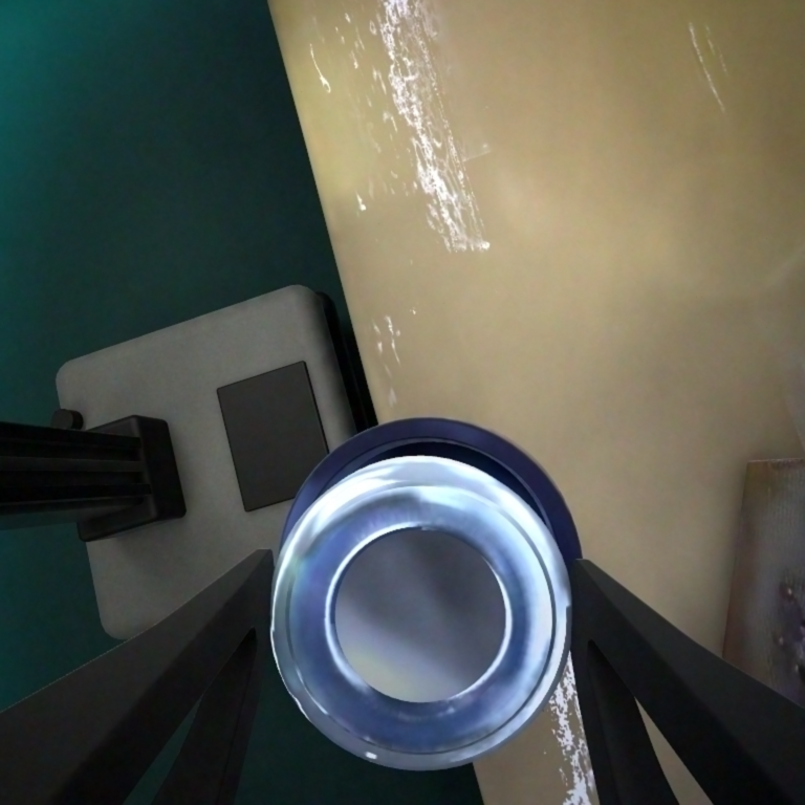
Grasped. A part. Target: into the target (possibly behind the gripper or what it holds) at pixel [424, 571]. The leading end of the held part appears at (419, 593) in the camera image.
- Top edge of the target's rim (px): (423, 436)
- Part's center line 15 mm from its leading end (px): (419, 616)
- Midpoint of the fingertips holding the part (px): (420, 577)
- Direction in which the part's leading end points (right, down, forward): [0.02, 0.04, 1.00]
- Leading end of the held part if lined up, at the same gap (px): (420, 577)
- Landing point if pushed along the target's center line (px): (423, 586)

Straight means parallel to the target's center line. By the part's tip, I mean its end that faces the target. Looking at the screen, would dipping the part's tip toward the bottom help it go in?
Yes

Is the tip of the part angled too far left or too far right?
Too far left

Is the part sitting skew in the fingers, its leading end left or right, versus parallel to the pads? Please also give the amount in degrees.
Right, 0.1 degrees

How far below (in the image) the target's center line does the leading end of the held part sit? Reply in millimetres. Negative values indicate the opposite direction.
+3.5
